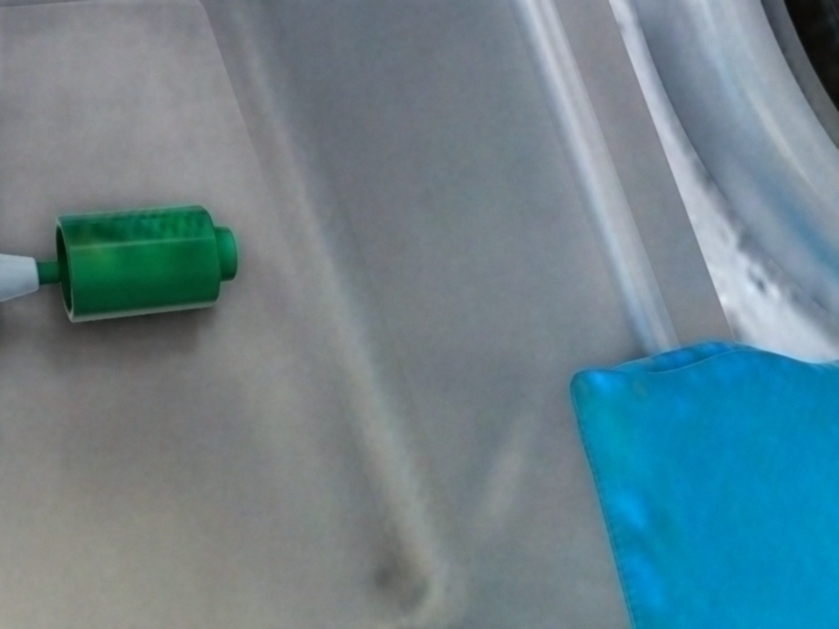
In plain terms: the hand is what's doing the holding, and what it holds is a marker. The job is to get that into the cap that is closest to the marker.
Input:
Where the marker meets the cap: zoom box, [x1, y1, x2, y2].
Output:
[0, 170, 180, 350]
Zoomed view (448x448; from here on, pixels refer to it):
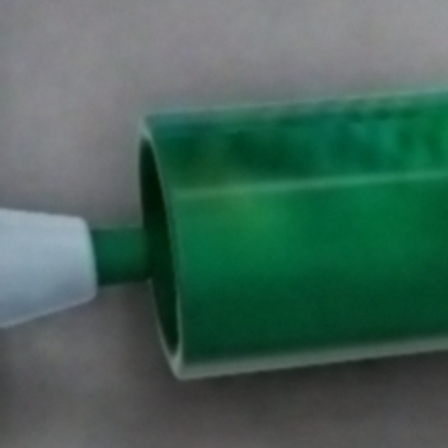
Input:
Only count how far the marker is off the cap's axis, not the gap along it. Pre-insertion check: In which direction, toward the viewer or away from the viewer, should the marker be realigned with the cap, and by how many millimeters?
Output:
Away from the viewer, 2.1 mm
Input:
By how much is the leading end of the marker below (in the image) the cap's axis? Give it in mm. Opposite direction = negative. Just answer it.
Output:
0.3
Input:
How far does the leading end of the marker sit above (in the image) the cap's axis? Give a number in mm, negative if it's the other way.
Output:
-0.3
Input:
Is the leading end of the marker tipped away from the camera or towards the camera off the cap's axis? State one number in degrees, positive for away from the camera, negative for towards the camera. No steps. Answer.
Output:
0
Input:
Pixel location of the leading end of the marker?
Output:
(151, 252)
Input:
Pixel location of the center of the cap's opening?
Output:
(158, 247)
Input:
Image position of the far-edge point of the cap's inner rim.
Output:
(146, 248)
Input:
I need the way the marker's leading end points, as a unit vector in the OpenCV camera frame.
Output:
[0.87, -0.13, 0.48]
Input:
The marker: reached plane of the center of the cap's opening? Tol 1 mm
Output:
yes
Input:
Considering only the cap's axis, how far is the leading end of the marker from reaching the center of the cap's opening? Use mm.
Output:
0.7 mm
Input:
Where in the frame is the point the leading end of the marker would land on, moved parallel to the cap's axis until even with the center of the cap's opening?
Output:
(162, 251)
